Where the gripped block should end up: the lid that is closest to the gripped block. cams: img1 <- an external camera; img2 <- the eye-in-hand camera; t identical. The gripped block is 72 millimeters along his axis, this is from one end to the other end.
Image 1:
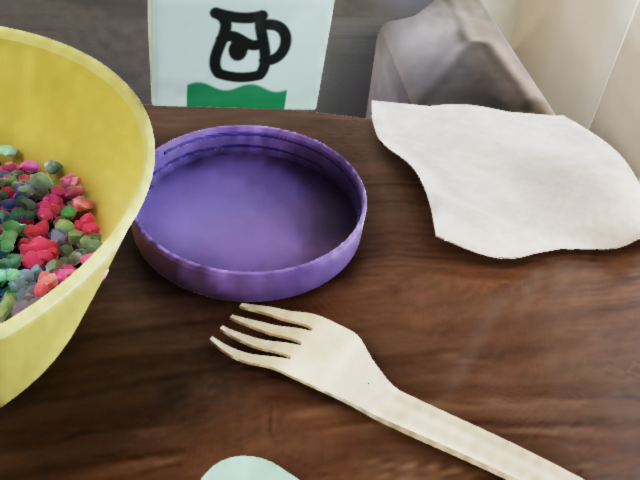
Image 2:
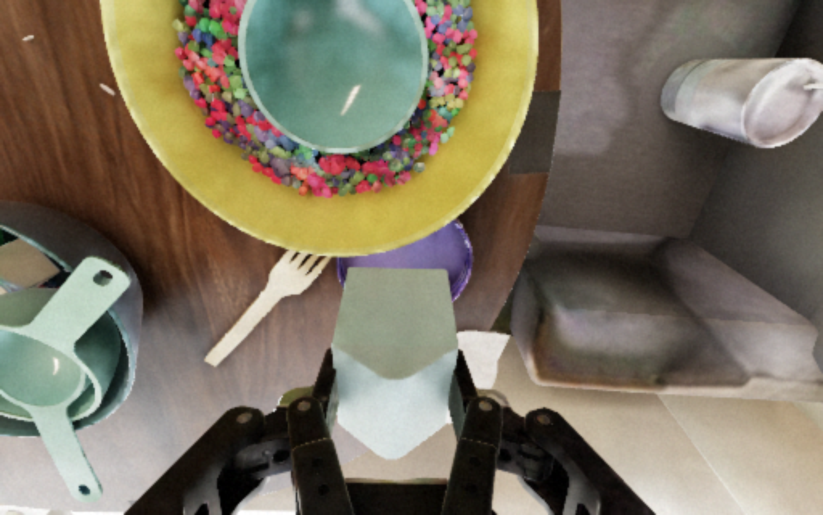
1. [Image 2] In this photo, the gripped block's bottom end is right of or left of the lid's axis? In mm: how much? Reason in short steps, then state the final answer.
Leading end at (396, 305), lid at (404, 266)
Gap along the axis ≈ 57.9 mm
Pushed straight in, it lands at (395, 254)
Its miss has a component of 8.6 px left
Scale that way ≈ 1.46 px/mm
Offset = 8.6 / 1.46 = 5.9 mm
Answer: left, 5.9 mm
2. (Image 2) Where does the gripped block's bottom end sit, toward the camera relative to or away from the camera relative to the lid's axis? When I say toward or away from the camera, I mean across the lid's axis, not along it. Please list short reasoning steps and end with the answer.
Image 2: leading end at (396, 305), lid at (404, 266)
Image 1: leading end at (227, 67), lid at (249, 190)
Let g be the gap along the axis, d the offset away from image 2's camera, and s the offset to the right in image 2
s ≈ -5.8 mm
In image 2 it looks 21.5 mm out along the axis: 0.51 g + 0.86 d + 0.02 s = 21.5
In image 1 it looks 40.8 mm out along the axis: 0.78 g + 0.11 d + 0.61 s = 40.8
Solving: g = 58.2 mm, d = -9.4 mm
Answer: toward
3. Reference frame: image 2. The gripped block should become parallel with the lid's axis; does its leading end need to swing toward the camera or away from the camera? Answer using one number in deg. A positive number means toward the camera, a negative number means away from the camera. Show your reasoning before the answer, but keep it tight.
If it were straight, the gripped block would be seen about 36° from end-on
It's seen about 40° from end-on
Its back end leans 40 - 36 = 4° away from the camera, so its leading end points toward the camera
Answer: -4
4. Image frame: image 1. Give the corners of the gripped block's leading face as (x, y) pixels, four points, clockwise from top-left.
(147, 27), (291, 35), (316, 111), (150, 107)
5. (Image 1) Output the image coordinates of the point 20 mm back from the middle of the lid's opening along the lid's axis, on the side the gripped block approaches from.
(249, 148)
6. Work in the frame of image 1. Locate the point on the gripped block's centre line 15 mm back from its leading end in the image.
(230, 25)
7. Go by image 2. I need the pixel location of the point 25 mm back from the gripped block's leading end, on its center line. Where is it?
(395, 338)
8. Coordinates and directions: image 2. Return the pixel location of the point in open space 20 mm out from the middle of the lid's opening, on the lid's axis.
(405, 281)
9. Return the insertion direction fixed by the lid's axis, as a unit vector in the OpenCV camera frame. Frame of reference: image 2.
[-0.04, -0.49, 0.87]
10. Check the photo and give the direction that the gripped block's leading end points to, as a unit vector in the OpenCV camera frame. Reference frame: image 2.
[-0.02, -0.54, 0.84]
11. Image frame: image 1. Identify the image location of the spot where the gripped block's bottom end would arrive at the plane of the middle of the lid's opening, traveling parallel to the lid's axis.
(229, 201)
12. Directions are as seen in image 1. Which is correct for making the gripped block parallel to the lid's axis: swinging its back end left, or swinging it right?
left
